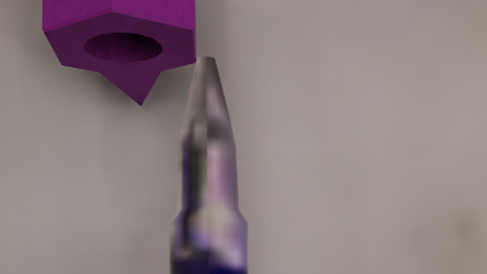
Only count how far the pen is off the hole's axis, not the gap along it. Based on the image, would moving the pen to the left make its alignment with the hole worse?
No
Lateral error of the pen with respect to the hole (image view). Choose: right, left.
Right
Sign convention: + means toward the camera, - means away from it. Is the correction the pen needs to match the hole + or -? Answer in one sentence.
The correction is -.
